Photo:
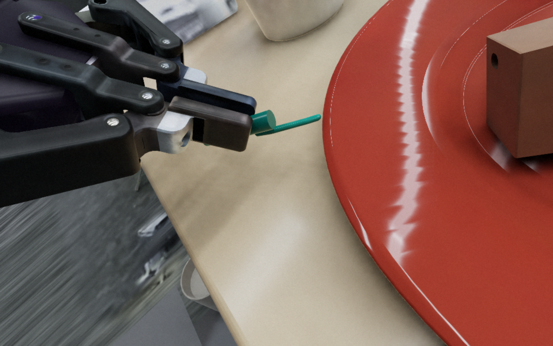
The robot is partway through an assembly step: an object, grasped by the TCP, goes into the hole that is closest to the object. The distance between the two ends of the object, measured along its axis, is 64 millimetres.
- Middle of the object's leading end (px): (320, 116)
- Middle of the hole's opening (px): (494, 61)
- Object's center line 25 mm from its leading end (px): (272, 130)
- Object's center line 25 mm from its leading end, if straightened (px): (270, 128)
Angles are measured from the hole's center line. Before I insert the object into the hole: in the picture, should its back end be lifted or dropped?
Lifted
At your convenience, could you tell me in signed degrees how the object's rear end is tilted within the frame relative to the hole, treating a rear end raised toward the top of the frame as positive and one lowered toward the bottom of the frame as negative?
-2°
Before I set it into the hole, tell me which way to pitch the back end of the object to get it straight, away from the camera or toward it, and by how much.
Toward the camera by 2°
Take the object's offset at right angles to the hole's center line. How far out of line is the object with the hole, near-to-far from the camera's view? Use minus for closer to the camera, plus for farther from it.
+1.6 mm
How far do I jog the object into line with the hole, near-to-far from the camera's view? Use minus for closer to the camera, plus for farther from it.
-1.6 mm
